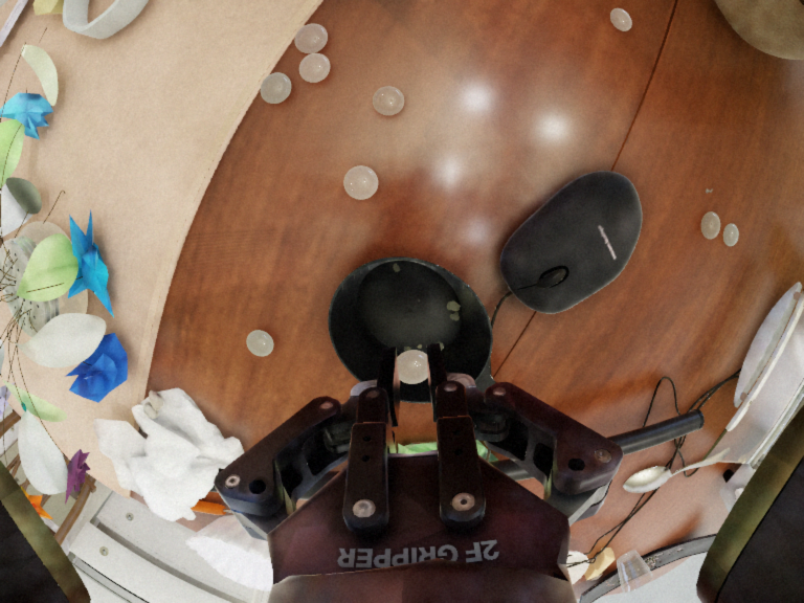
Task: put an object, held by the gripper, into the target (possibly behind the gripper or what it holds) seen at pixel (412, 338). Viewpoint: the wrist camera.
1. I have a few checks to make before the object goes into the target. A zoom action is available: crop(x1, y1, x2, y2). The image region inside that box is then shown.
crop(320, 210, 590, 480)
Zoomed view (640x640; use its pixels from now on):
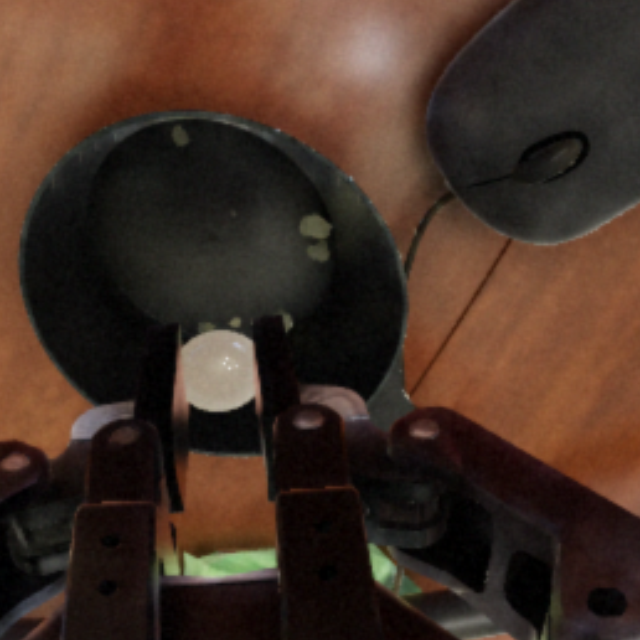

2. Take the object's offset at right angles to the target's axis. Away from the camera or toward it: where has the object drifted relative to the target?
Away from it

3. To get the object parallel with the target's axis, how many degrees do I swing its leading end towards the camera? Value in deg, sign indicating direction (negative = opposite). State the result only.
-5.8
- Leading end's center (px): (218, 360)
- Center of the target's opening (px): (217, 302)
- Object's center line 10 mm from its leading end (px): (220, 388)
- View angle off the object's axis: 36.9°
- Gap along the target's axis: 8 mm
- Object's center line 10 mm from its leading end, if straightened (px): (219, 384)
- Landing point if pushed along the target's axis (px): (217, 341)
